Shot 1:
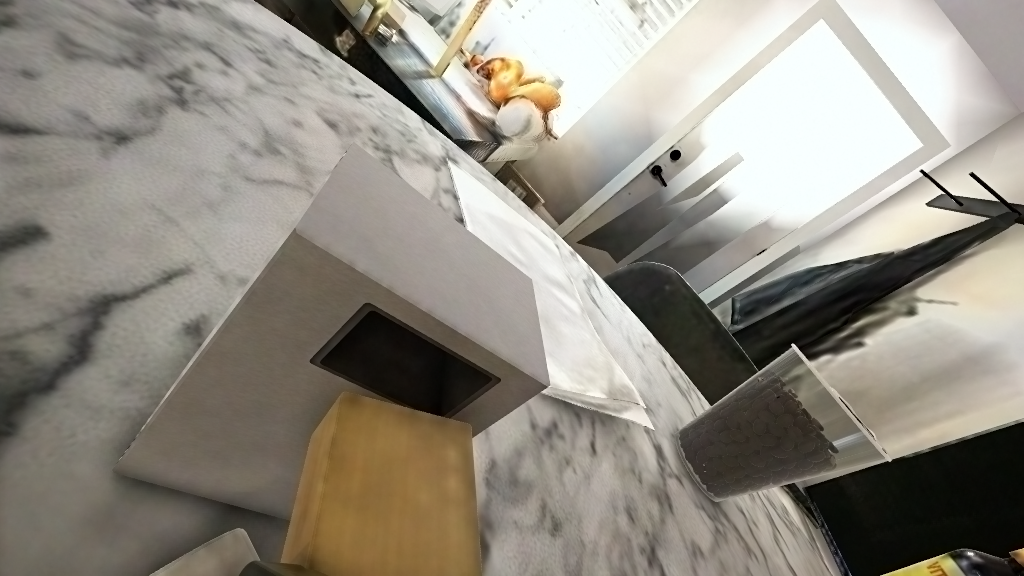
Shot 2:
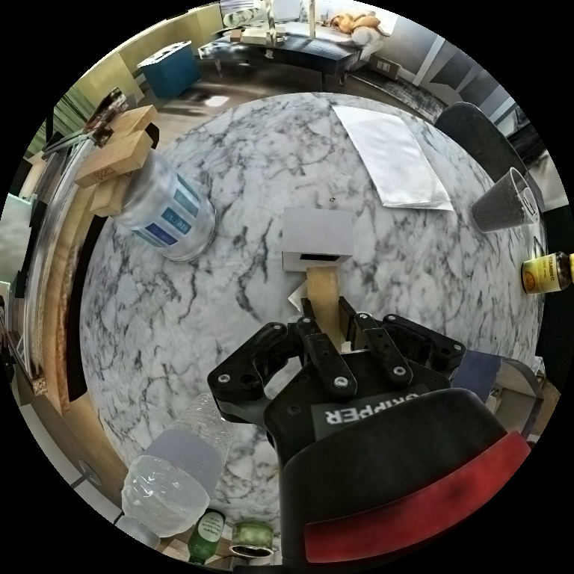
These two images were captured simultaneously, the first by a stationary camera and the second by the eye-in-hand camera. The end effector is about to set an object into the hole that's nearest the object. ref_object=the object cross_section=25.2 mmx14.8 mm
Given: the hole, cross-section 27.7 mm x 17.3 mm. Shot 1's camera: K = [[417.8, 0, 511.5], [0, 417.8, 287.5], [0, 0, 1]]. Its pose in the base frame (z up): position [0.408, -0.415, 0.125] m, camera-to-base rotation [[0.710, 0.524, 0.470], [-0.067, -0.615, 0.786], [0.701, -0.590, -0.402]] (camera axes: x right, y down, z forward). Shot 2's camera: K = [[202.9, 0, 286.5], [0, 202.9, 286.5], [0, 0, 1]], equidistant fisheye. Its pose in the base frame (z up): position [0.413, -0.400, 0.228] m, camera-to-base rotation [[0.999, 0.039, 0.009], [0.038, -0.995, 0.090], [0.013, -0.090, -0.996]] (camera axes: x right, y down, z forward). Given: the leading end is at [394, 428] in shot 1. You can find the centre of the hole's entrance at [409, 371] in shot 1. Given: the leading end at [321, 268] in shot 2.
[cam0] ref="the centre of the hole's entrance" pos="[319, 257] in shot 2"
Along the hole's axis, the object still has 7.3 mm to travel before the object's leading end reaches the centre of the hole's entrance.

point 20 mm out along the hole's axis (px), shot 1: [392, 472]
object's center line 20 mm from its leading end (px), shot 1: [384, 547]
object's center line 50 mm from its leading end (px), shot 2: [324, 328]
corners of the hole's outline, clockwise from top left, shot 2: [303, 254], [338, 256], [333, 261], [301, 259]
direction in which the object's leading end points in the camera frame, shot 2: [-0.04, -0.99, 0.11]
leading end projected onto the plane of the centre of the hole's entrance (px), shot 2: [321, 259]
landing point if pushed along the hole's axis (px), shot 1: [399, 396]
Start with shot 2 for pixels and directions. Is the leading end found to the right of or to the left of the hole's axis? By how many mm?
right, 1.7 mm
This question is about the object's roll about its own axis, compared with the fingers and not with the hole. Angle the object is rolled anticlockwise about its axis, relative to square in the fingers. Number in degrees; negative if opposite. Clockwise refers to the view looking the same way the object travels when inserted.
10
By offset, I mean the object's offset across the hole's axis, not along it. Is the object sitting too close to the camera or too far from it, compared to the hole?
Too far
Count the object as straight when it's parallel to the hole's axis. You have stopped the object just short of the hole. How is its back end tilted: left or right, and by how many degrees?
Right, 5°
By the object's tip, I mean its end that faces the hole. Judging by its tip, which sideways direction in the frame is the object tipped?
Left
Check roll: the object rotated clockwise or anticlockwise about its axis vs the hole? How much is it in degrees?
anticlockwise, 9°
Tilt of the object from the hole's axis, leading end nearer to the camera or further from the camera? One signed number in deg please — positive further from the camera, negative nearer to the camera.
0
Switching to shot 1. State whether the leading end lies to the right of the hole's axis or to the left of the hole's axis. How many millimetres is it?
left, 1.0 mm
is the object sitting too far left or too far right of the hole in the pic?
too far left
